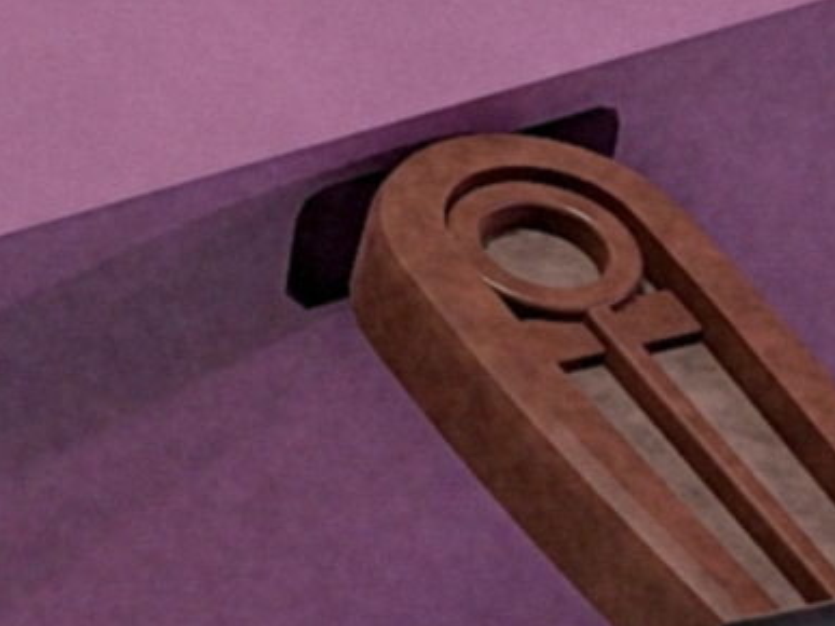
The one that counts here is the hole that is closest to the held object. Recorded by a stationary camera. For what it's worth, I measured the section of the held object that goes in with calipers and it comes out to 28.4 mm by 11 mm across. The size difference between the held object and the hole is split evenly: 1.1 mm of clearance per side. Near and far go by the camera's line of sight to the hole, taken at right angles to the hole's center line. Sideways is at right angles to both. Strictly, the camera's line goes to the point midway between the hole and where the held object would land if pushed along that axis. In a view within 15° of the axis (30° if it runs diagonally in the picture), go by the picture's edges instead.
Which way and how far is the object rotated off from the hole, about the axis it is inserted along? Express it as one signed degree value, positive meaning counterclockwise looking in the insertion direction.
-7°
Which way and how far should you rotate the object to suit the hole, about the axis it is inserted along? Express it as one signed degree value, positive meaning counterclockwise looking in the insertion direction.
+7°
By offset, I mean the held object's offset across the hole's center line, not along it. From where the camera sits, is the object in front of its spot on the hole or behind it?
in front
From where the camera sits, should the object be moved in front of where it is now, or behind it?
behind
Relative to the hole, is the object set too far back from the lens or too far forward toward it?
Too far forward toward the lens, 4 mm.
